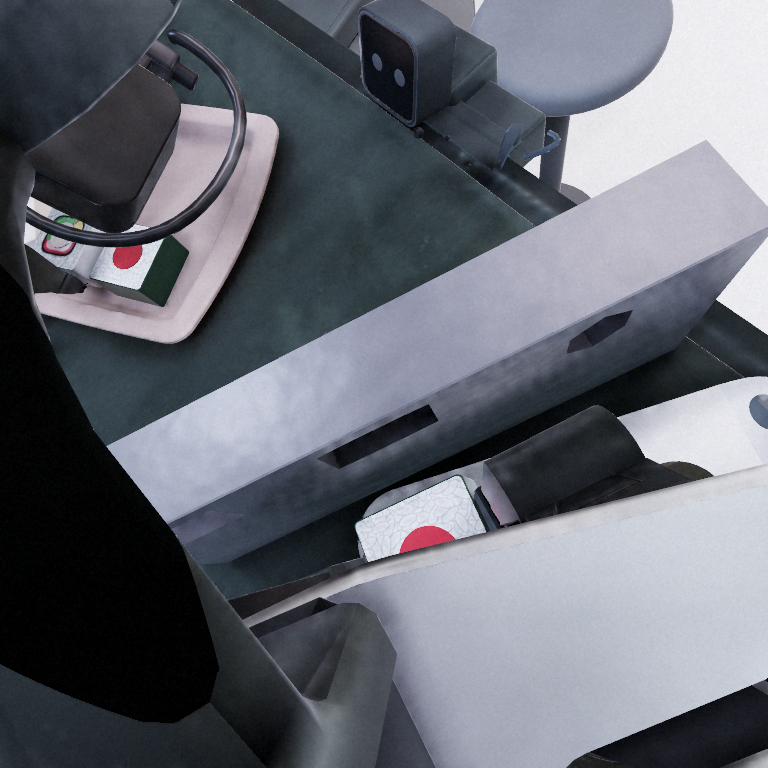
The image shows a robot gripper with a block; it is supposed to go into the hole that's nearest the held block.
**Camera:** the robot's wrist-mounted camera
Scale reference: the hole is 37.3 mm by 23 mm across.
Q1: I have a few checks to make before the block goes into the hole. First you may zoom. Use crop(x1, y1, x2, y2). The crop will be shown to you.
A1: crop(270, 290, 540, 560)
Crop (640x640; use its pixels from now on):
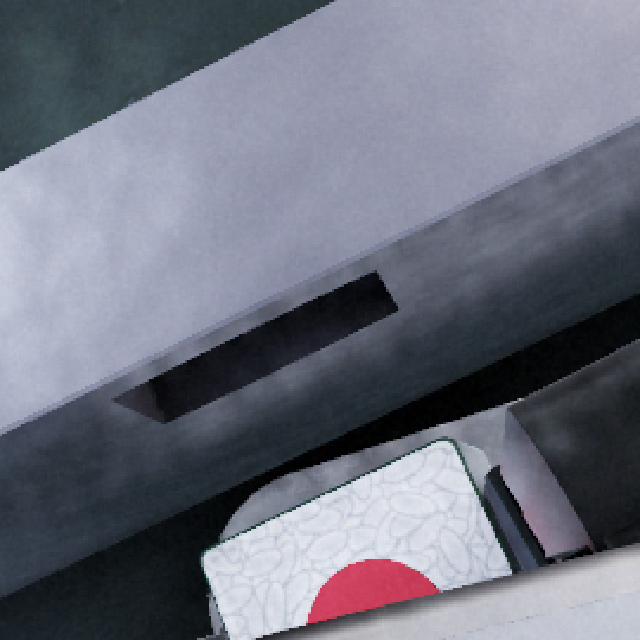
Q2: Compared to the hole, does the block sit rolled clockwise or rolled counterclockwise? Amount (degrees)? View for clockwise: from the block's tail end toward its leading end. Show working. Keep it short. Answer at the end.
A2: Across its leading end, its midline runs from (225, 551) to (466, 438)
Matched to the hole, that would run from (220, 551) to (468, 439)
So it's rolled about 6° counterclockwise
=> counterclockwise, 6 degrees
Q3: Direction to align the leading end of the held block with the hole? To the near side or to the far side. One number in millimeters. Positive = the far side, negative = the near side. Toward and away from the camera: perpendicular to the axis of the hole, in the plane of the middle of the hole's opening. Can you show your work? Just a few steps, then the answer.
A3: Leading end at (343, 496), hole at (262, 352)
Gap along the axis ≈ 20.5 mm
Pushed straight in, it lands at (282, 357)
Its miss has a component of 12.9 px to the far side
Scale that way ≈ 2.0 px/mm
Offset = 12.9 / 2.0 = 6.4 mm
=> -6.4
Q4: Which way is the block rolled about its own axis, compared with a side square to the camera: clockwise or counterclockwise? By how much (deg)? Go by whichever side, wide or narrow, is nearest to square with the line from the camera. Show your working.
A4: Across its leading end, its midline runs from (225, 551) to (466, 438)
Square to the camera, that would run from (216, 550) to (468, 442)
So it's rolled about 14° counterclockwise
=> counterclockwise, 14 degrees
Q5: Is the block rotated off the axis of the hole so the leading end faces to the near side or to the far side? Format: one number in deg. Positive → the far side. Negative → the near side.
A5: -1
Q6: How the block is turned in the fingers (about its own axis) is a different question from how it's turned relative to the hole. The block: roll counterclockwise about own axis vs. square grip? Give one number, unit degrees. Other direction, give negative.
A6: 5
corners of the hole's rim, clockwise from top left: (108, 399), (375, 268), (400, 310), (165, 424)
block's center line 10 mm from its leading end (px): (373, 568)
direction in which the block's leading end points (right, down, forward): [-0.37, -0.86, 0.36]
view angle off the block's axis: 82 degrees
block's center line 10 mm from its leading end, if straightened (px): (374, 568)
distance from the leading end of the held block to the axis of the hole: 6.8 mm
